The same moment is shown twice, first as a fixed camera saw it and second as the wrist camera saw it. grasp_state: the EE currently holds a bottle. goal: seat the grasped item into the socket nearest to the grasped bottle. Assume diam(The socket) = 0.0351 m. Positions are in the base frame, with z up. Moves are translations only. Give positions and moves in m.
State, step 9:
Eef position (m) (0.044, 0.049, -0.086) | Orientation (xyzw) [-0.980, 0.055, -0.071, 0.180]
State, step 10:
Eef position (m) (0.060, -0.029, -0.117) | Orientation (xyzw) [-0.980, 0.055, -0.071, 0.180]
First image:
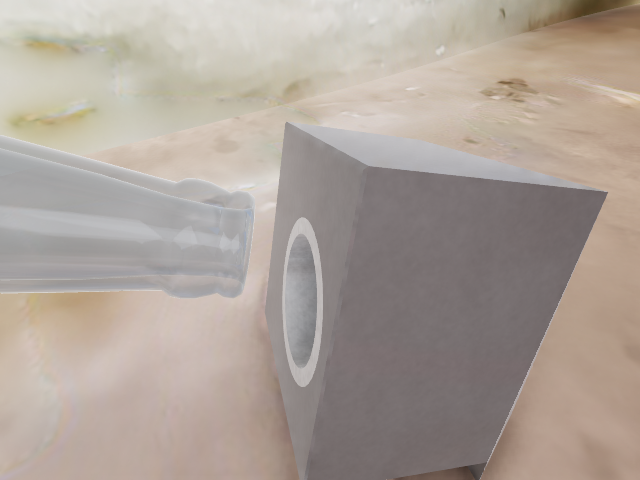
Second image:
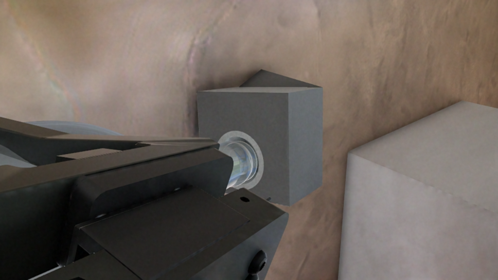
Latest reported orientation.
[-0.980, 0.055, -0.071, 0.180]
